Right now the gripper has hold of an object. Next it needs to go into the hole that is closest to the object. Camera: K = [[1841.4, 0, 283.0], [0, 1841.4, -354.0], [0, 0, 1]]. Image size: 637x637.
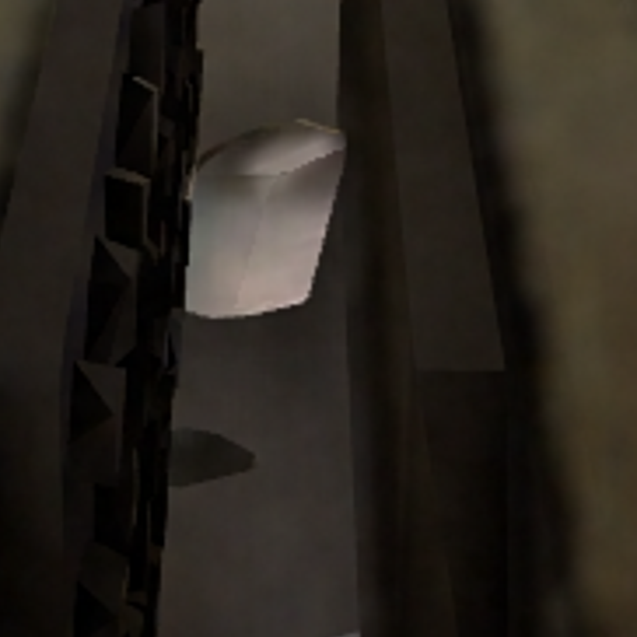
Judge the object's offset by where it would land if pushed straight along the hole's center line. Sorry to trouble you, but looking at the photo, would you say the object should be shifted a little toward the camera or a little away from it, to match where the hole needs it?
toward
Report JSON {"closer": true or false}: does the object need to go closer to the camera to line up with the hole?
{"closer": true}
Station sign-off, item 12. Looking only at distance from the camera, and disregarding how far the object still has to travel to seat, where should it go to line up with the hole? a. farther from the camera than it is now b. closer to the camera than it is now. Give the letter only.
b
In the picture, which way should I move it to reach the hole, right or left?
left
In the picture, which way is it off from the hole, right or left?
right
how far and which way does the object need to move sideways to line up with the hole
0.7 mm left
